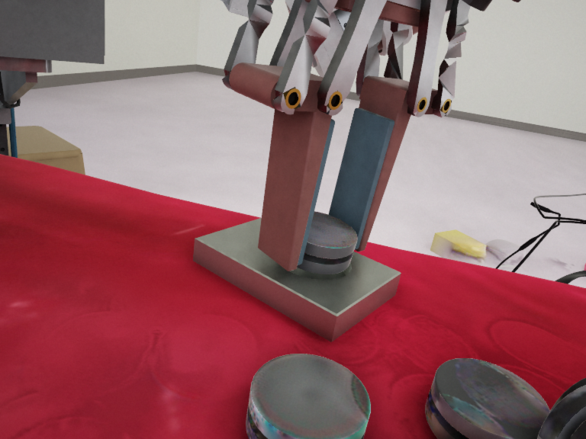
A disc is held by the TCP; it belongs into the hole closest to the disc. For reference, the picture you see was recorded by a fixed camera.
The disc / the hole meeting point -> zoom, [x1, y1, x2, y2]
[270, 200, 420, 350]
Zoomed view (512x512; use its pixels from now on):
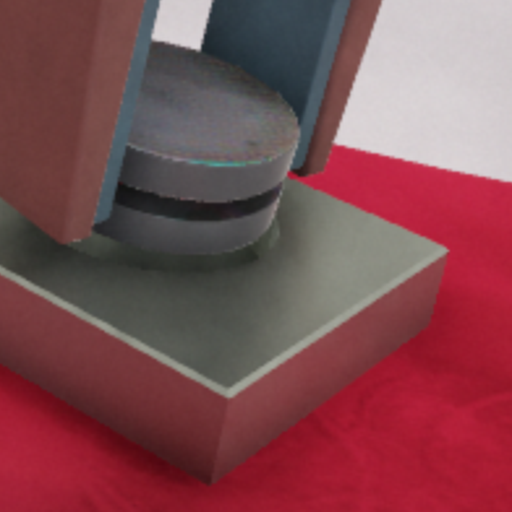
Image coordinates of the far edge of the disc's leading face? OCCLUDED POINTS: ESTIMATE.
x=158, y=126
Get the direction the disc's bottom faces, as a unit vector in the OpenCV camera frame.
[-0.22, 0.88, 0.43]
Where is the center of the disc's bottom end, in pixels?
x=147, y=183
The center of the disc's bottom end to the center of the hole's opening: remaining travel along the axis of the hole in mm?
2.9 mm
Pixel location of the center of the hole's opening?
x=147, y=205
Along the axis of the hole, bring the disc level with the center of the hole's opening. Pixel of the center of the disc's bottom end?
x=143, y=203
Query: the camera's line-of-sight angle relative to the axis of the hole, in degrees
64°
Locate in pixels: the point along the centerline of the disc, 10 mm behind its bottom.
x=166, y=115
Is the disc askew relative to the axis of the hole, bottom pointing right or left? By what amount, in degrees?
Left, 5°
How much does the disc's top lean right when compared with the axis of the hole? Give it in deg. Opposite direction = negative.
5
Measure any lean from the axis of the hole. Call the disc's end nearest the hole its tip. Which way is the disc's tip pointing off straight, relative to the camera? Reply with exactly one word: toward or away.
away
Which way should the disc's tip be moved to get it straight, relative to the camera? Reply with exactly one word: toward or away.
toward
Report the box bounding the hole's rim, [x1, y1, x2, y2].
[15, 146, 279, 272]
